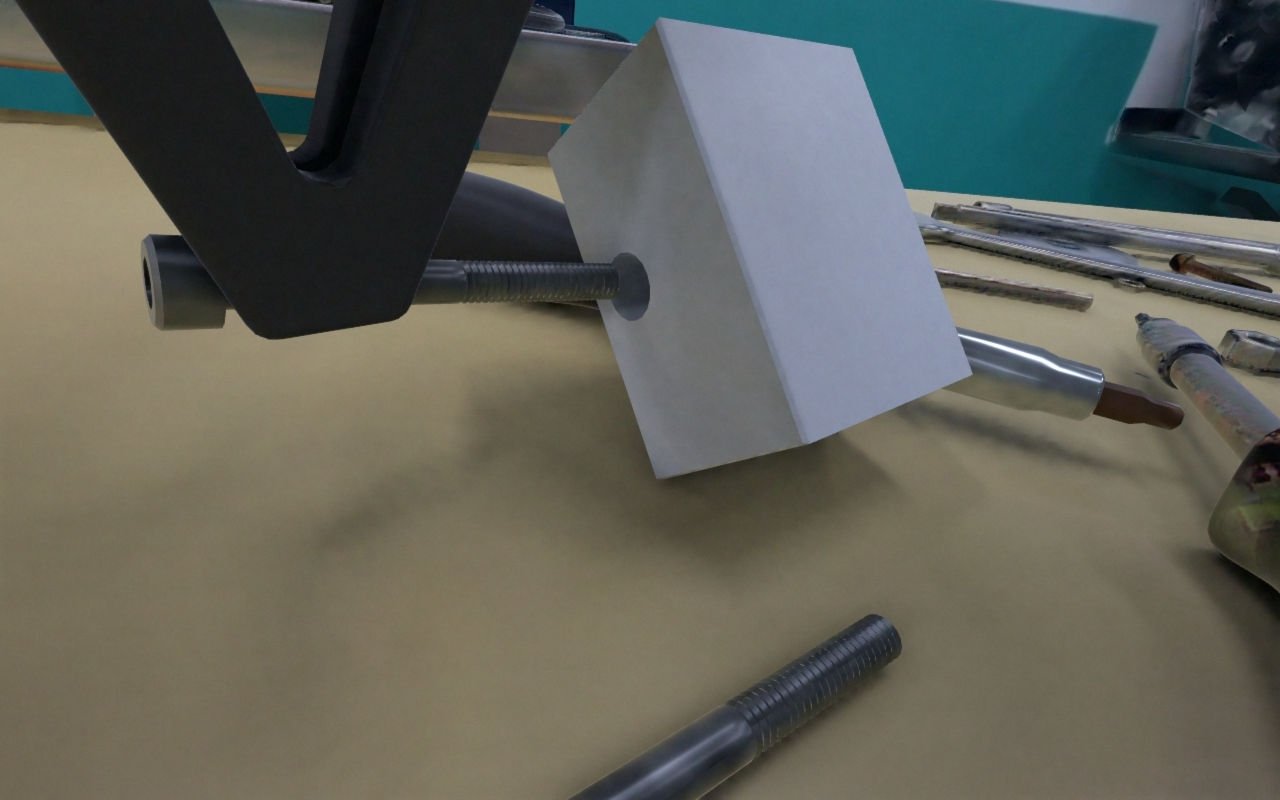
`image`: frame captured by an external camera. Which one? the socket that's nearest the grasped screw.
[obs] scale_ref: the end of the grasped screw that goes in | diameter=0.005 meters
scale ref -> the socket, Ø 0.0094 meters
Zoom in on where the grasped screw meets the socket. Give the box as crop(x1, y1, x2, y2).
crop(360, 120, 680, 440)
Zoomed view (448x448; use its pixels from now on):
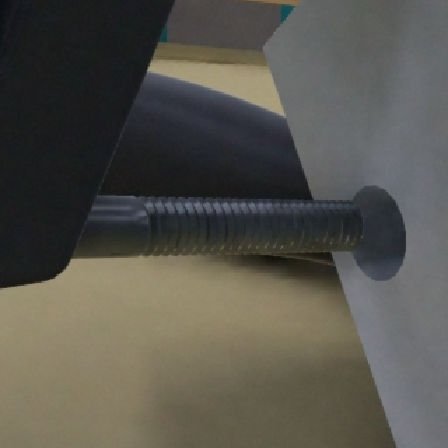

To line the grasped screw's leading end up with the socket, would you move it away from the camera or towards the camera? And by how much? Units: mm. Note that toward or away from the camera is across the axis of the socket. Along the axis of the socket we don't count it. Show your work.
Leading end at (351, 226), socket at (375, 234)
Gap along the axis ≈ 1.3 mm
Pushed straight in, it lands at (361, 224)
Its miss has a component of 12.5 px away from the camera
Scale that way ≈ 6.15 px/mm
Offset = 12.5 / 6.15 = 2.0 mm
=> 2.0 mm towards

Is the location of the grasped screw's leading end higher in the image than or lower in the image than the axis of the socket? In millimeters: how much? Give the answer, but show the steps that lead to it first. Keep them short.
Leading end at (351, 226), socket at (375, 234)
Gap along the axis ≈ 1.3 mm
Pushed straight in, it lands at (361, 224)
Its miss has a component of 11.4 px up in the image
Scale that way ≈ 10.31 px/mm
Offset = 11.4 / 10.31 = 1.1 mm
=> 1.1 mm higher

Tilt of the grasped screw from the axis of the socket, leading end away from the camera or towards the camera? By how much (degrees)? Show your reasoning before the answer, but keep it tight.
If it were straight, the grasped screw would be seen about 54° from end-on
It's seen about 51° from end-on
Its tail end leans 54 - 51 = 3° towards the camera, so its leading end points away from the camera
=> 3° away

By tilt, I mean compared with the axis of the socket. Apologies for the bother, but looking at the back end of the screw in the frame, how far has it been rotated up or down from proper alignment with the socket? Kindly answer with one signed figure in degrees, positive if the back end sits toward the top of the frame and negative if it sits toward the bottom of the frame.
+6°

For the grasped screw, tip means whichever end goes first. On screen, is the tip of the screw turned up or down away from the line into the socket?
down
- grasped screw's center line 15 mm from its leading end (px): (218, 226)
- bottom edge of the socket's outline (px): (382, 281)
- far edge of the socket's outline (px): (347, 238)
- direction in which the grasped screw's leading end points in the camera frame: [0.75, -0.12, 0.65]
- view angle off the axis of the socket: 52°
